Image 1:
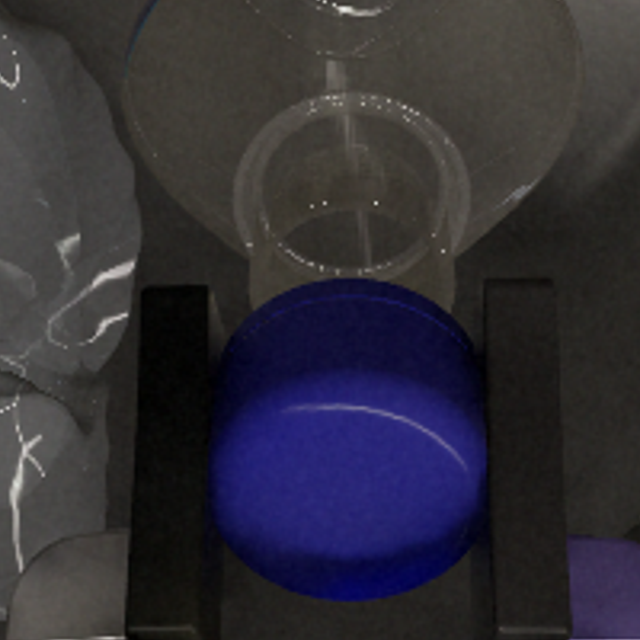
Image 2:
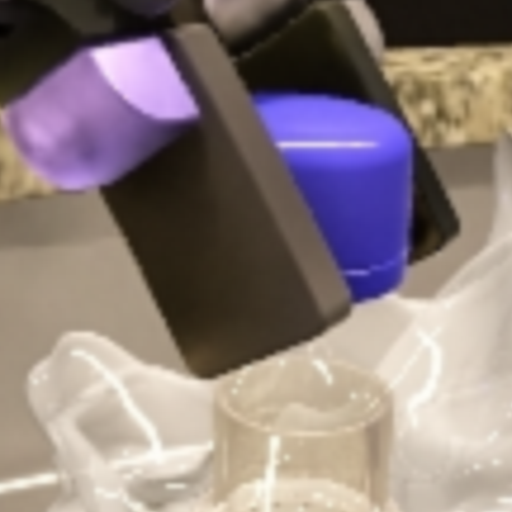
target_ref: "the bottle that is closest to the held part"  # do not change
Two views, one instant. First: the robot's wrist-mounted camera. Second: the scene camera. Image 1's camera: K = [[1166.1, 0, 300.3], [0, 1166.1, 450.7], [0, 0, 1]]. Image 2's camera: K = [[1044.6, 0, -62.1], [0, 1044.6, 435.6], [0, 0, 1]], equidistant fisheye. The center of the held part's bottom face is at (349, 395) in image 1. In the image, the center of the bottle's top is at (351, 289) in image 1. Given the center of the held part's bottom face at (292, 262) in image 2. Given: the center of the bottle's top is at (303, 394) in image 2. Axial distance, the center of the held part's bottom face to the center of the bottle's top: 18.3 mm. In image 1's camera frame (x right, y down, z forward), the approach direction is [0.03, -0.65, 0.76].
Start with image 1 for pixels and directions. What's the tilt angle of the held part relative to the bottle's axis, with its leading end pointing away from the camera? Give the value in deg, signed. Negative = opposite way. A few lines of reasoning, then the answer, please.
If it were straight, the held part would be seen about 38° from end-on
It's seen about 34° from end-on
Its tail end leans 38 - 34 = 4° nearer to the camera, so its leading end points further from the camera
=> 4

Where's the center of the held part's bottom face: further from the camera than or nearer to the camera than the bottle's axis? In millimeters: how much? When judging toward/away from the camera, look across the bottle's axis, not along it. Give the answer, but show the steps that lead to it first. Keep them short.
Image 1: leading end at (349, 395), bottle at (351, 289)
Image 2: leading end at (292, 262), bottle at (303, 394)
Let g be the gap along the axis, d the offset away from image 1's camera, and s the offset to the right in image 1
s ≈ -0.4 mm
In image 1 it looks 11.7 mm out along the axis: 0.54 g + 0.84 d = 11.7
In image 2 it looks 17.0 mm out along the axis: 0.9 g + 0.21 d - 0.38 s = 17.0
Solving: g = 18.2 mm, d = 2.2 mm
=> 2.2 mm further

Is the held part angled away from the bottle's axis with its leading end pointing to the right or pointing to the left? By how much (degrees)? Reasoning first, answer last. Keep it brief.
Leading end at (349, 395)
10 mm back along its center line: (349, 449)
If it were straight, that would be at (349, 454)
The difference has a component of 0.3 px to the left
At about 9.58 px/mm, that's 0.3 / 9.58 = 0.0 mm
Its tail end leans asin(0.0 / 10) = 0° that way
=> 0°
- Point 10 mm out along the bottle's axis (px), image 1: (352, 336)
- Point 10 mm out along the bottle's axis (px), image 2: (304, 325)
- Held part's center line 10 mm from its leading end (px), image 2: (296, 188)
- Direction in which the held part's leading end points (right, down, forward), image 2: [0.08, 0.86, 0.50]
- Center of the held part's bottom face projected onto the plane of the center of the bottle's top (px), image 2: (291, 389)
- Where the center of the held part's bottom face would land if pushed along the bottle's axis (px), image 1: (348, 304)
